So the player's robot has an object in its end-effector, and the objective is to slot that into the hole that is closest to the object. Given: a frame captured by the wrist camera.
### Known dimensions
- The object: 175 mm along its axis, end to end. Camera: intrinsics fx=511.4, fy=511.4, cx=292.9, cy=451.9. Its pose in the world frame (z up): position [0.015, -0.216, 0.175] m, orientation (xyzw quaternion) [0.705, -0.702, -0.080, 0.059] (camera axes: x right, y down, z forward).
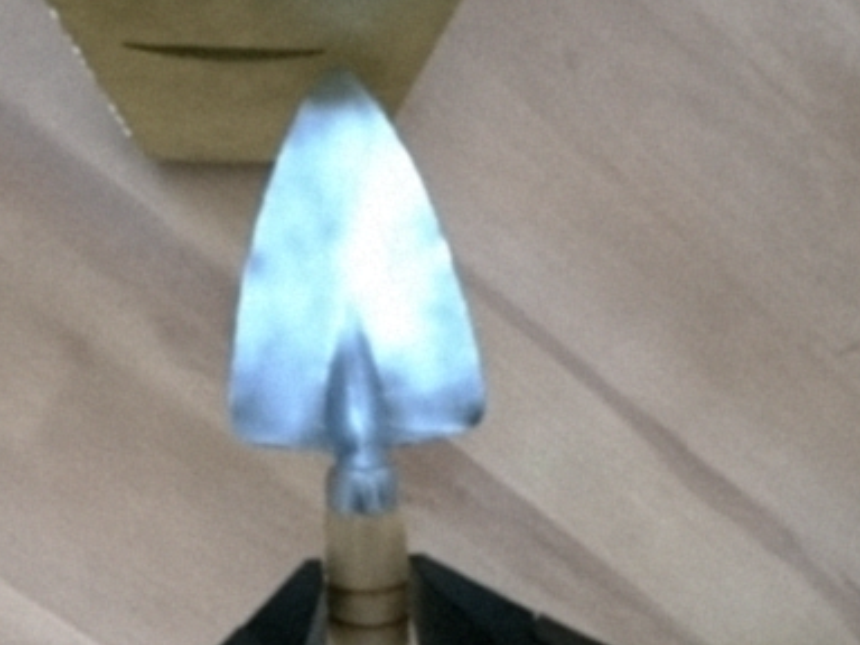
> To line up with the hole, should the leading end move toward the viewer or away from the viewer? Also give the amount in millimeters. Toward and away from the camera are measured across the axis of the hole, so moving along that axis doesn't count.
away, 2.9 mm

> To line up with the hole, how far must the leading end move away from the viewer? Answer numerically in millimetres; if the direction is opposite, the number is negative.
+2.9

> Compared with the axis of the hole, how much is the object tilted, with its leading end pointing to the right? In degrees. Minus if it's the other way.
-3.3

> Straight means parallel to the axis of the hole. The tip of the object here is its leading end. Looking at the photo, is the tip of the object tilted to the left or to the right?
To the left.

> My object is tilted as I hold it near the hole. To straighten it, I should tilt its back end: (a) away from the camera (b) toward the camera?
a

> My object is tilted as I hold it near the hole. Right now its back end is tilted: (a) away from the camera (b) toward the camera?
b

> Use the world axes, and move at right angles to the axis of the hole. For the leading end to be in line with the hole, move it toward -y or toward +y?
+y

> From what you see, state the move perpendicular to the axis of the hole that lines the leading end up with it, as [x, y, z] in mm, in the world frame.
[0.0, 22.0, -1.7]

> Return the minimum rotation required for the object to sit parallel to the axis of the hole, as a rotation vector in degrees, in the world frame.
[0, -7, -4]

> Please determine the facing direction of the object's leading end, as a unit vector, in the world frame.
[0.99, 0.06, -0.12]
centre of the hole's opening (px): (225, 54)
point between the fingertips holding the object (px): (364, 581)
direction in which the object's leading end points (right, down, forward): [-0.06, -1.00, -0.07]
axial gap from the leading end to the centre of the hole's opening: 3.2 mm
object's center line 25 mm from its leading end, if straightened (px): (335, 205)
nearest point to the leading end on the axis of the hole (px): (225, 72)
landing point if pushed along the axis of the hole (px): (337, 47)
